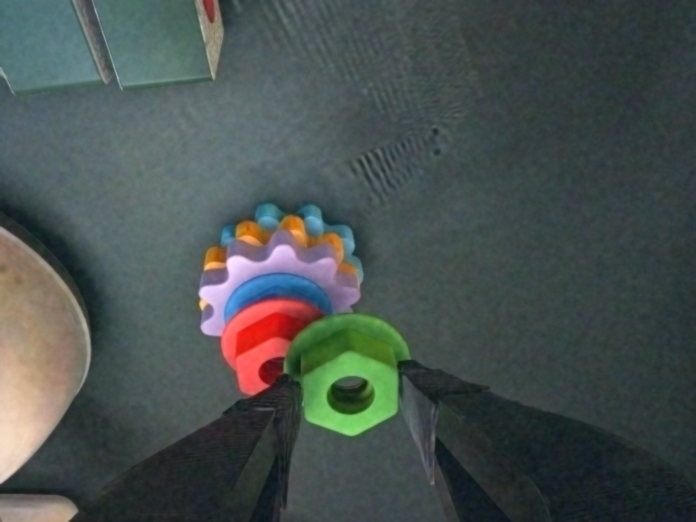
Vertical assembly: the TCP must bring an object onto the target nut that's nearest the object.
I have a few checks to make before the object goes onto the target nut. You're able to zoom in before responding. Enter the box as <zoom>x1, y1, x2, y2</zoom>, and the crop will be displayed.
<zoom>180, 180, 510, 510</zoom>
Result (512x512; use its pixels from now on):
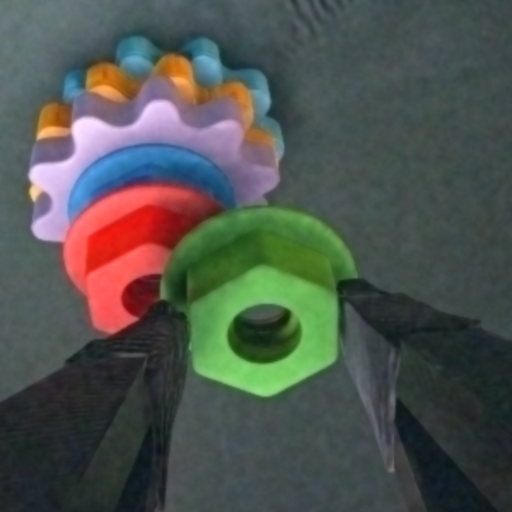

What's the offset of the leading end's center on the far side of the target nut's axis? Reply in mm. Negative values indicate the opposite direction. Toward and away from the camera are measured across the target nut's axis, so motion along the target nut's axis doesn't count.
-6.1

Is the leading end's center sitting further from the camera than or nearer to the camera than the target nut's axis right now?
nearer

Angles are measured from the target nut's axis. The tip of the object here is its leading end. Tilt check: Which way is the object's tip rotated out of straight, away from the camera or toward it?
The tip is rotated 11° away from the camera.

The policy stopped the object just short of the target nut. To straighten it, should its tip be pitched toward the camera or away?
Its tip should be pitched toward the camera.

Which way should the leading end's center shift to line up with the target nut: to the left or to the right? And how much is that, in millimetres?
18.7 mm left

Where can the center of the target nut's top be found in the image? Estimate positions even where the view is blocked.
(155, 299)

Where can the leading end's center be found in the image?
(258, 286)

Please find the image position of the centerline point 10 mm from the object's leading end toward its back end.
(263, 322)

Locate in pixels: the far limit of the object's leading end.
(261, 363)

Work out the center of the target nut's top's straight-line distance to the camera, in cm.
16.6 cm

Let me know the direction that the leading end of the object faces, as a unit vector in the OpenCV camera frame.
[-0.08, -0.44, 0.90]

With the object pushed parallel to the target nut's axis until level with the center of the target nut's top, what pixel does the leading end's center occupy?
(256, 267)
